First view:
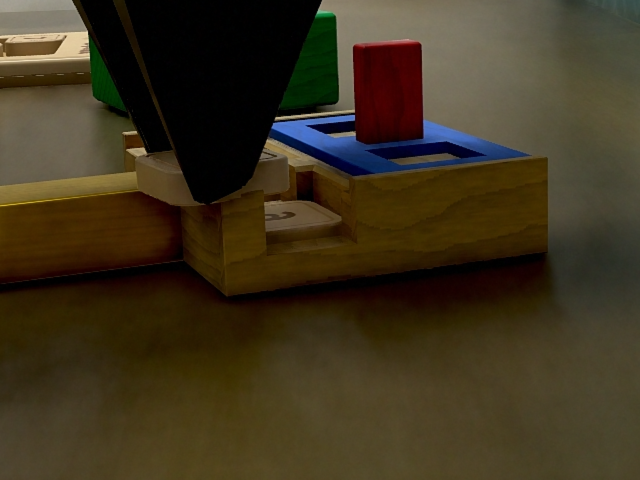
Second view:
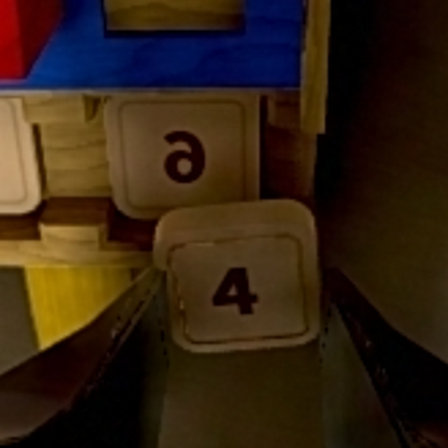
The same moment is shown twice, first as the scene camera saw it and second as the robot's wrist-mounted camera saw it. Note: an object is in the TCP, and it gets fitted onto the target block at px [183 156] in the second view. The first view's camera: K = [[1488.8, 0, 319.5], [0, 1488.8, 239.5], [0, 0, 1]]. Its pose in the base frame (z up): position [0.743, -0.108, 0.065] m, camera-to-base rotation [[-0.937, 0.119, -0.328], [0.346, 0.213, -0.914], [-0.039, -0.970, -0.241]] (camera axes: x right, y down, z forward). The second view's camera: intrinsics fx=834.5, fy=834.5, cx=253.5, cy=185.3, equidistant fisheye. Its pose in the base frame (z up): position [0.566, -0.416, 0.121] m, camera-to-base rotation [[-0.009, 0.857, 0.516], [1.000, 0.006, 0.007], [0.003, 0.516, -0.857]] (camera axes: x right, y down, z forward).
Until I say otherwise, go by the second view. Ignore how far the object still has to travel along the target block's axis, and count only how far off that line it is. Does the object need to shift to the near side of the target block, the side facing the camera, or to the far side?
near
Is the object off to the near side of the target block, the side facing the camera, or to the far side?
far
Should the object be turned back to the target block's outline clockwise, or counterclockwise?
clockwise
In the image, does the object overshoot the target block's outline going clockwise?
No.
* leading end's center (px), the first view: (212, 189)
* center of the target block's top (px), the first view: (273, 216)
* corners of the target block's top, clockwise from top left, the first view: (197, 211), (309, 198), (353, 221), (233, 236)
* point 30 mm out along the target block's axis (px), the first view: (267, 87)
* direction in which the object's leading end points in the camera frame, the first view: [0.04, 0.97, 0.23]
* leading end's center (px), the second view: (240, 266)
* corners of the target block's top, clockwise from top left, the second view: (99, 86), (261, 85), (260, 221), (113, 221)
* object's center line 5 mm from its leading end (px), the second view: (240, 283)
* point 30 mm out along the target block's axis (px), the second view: (169, 253)
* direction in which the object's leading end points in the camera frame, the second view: [0.01, -0.52, 0.86]
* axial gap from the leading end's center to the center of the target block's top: 10.1 mm
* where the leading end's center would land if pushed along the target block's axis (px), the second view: (241, 235)
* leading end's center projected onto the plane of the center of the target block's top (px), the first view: (215, 234)
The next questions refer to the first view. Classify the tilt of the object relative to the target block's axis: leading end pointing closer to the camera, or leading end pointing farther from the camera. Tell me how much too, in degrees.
closer, 1°
